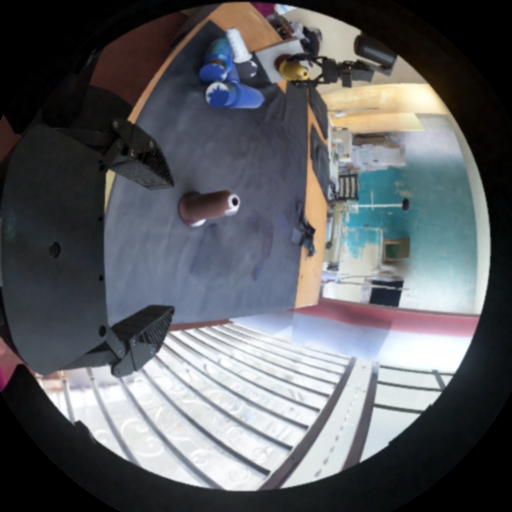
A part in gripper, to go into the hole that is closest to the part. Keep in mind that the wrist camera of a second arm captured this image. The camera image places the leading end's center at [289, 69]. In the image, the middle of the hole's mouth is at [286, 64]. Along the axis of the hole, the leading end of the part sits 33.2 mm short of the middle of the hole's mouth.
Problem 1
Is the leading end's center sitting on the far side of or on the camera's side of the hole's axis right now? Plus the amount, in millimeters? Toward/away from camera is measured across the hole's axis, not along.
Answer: Can't tell exactly from this view: somewhere between 3.0 mm to the far side and 20.0 mm to the far side. A closer look or another angle would help.
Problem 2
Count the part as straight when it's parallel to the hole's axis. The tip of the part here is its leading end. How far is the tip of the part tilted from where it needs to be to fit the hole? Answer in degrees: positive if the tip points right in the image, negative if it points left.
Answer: -29.1°
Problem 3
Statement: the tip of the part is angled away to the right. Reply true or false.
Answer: false
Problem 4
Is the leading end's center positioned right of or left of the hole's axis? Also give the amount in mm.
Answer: Hard to tell from this view: somewhere between 7.0 mm left and 8.0 mm right. I'd look again from closer, or from another side.
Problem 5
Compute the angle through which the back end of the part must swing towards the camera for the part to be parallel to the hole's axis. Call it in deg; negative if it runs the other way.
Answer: -2.1
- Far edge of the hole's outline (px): [289, 74]
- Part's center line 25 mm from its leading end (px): [293, 70]
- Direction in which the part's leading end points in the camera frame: [-0.42, -0.78, 0.46]
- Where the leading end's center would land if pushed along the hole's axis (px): [288, 67]
